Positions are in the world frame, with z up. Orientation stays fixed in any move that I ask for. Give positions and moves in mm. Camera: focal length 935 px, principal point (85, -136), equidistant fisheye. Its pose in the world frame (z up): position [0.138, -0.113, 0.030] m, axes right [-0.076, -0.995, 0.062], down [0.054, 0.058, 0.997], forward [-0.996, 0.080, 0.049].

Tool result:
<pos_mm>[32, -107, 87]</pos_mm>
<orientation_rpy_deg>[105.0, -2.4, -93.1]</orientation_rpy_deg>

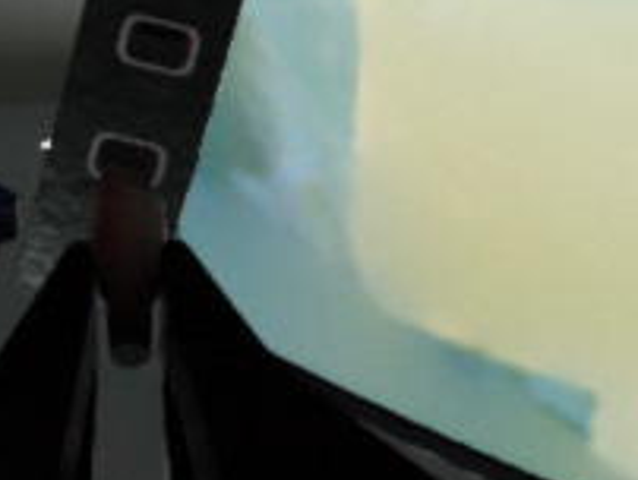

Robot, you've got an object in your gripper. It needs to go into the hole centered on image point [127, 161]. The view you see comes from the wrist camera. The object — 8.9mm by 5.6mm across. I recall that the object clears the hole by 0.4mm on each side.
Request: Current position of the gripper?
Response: [32, -107, 87]
